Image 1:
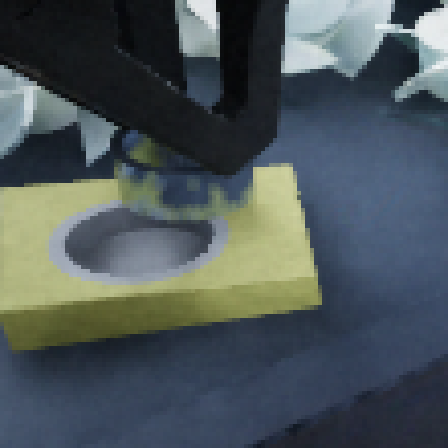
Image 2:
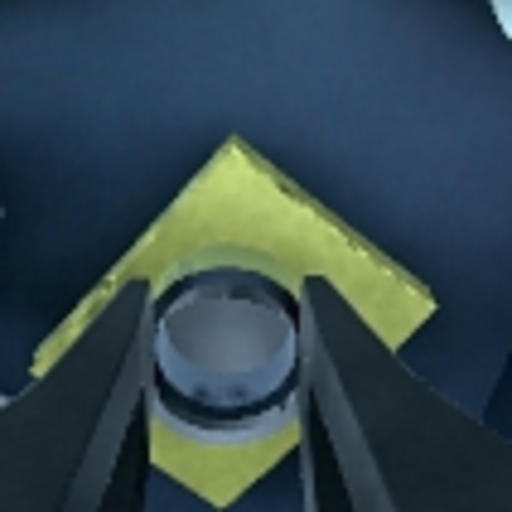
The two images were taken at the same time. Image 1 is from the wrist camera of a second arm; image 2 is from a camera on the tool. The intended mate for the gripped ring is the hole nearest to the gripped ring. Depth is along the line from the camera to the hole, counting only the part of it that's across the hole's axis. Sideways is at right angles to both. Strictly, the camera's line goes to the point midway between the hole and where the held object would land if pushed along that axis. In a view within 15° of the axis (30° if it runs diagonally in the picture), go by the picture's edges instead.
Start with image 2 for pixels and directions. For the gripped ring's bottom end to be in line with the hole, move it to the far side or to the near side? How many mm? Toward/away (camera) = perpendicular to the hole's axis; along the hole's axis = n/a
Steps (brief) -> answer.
Image 2: leading end at (228, 317), hole at (224, 367)
Image 1: leading end at (188, 189), hole at (140, 238)
Let g be the gap along the axis, d the offset away from image 2's camera, and s the offset to the right in image 2
s ≈ -0.4 mm
In image 2 it looks -7.6 mm out along the axis: 0.47 g + 0.88 d = -7.6
In image 1 it looks 8.4 mm out along the axis: 0.82 g - 0.27 d - 0.5 s = 8.4
Solving: g = 6.1 mm, d = -11.9 mm
=> far side, 11.9 mm
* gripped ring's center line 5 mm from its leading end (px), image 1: (185, 169)
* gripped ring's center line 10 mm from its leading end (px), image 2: (226, 343)
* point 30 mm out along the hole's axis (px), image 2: (210, 471)
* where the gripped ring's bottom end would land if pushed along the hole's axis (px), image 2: (230, 301)
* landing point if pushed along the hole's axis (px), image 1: (194, 213)
